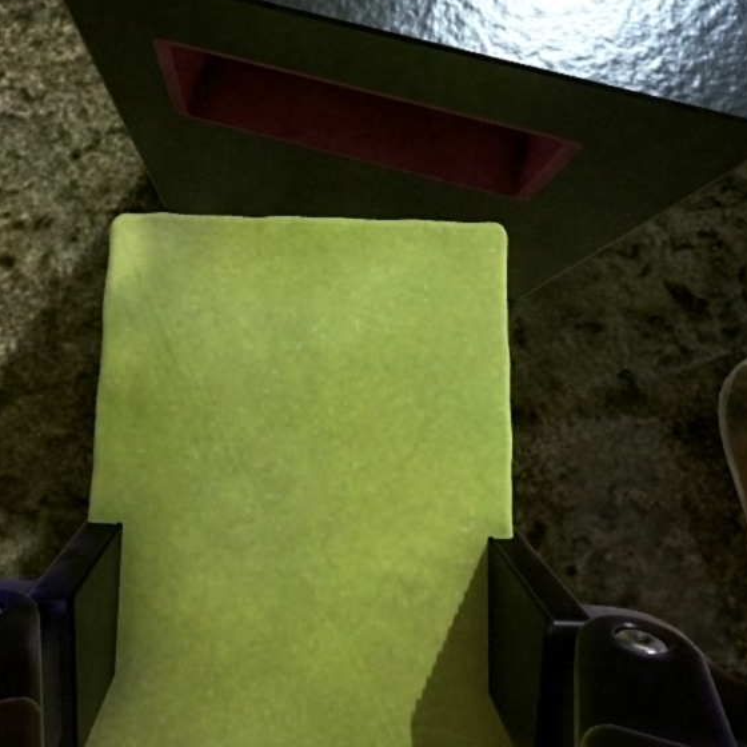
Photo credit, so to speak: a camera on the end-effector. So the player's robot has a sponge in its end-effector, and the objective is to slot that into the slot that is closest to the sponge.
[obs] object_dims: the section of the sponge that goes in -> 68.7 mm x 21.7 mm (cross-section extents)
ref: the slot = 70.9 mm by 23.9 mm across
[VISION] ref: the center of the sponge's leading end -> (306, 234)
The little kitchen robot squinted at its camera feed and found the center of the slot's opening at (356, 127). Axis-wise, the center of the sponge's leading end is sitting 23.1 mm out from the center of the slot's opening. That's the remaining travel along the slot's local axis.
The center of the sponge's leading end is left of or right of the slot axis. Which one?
Left

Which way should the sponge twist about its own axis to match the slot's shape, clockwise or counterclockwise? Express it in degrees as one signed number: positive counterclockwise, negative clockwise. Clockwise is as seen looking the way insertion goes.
-1

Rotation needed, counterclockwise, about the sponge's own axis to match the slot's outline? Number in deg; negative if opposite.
-1

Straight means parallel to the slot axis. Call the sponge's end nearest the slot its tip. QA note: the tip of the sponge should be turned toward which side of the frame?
Right

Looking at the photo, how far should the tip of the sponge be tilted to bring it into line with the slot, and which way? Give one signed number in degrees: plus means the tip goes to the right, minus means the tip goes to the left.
13°

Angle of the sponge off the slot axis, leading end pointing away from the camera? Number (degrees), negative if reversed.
+2

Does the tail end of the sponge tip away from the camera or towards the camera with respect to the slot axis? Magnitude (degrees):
Towards, 2°
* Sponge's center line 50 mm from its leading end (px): (298, 507)
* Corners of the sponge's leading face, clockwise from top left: (111, 207), (507, 217), (470, 257), (141, 249)
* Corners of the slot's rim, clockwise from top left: (168, 43), (567, 142), (514, 197), (188, 115)
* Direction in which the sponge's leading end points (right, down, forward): [0.04, -0.99, 0.15]
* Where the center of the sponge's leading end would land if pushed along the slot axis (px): (337, 122)
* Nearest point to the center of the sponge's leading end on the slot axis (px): (325, 239)
